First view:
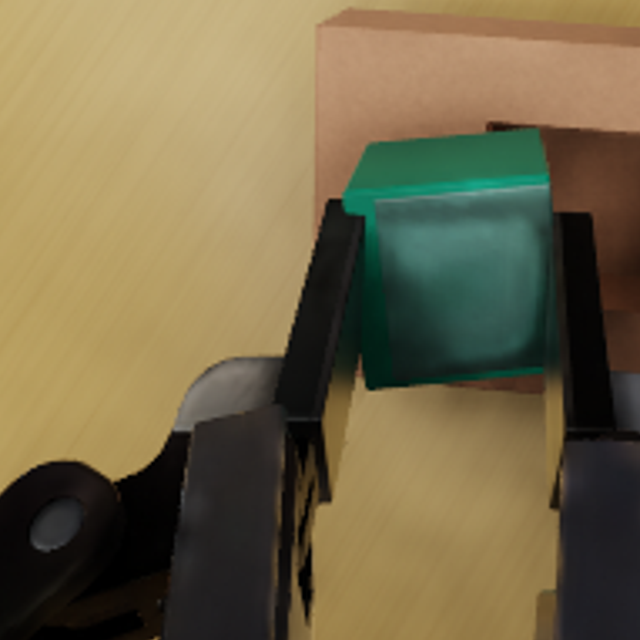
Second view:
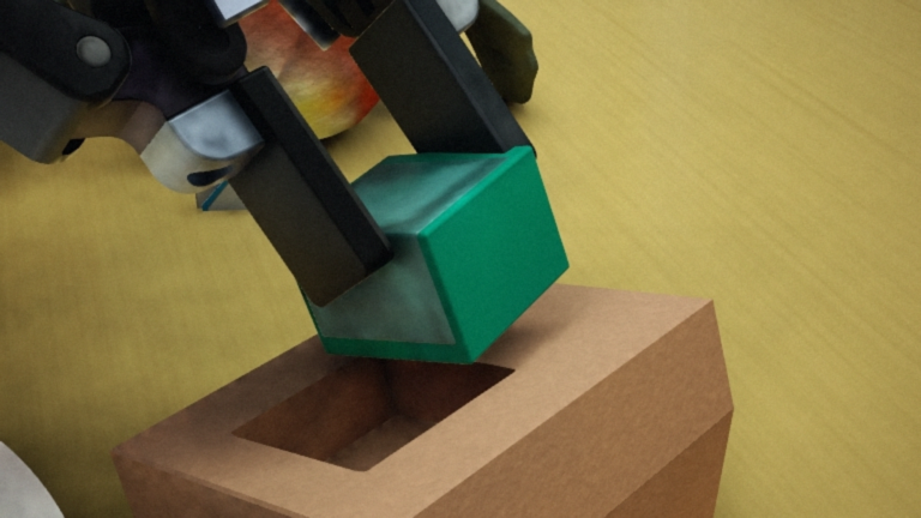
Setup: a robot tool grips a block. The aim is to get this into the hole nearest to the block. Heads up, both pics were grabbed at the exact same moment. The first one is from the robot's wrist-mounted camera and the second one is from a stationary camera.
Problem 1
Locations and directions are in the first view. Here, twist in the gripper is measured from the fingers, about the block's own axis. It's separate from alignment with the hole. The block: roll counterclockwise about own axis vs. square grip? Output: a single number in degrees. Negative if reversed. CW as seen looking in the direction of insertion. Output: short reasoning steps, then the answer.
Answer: Across its leading end, its midline runs from [375, 228] to [547, 213]
Square in the fingers, that would run from [375, 217] to [547, 224]
So it's rolled about 8° counterclockwise
=> 8
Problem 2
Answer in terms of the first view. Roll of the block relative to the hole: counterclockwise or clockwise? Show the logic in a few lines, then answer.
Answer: Across its leading end, its midline runs from [375, 228] to [547, 213]
Matched to the hole, that would run from [375, 217] to [547, 223]
So it's rolled about 7° counterclockwise
=> Counterclockwise
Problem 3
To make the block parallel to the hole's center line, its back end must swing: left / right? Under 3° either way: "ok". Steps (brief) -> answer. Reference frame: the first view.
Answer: Leading end at [461, 220]
20 mm back along its center line: [457, 270]
If it were straight, that would be at [444, 270]
The difference has a component of 13.2 px right
At about 5.9 px/mm, that's 13.2 / 5.9 = 2.2 mm
Its back end leans asin(2.2 / 20) = 6° that way, so its leading end points left
=> Left
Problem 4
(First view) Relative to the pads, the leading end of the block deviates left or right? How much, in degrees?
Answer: 0°
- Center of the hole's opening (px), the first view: [571, 218]
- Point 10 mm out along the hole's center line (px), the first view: [570, 240]
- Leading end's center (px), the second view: [448, 311]
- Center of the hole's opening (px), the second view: [371, 402]
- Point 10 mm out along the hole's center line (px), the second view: [356, 350]
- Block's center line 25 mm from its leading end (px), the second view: [403, 190]
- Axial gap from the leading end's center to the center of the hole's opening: 8.0 mm
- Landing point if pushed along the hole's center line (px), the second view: [459, 350]
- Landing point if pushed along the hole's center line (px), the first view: [467, 204]
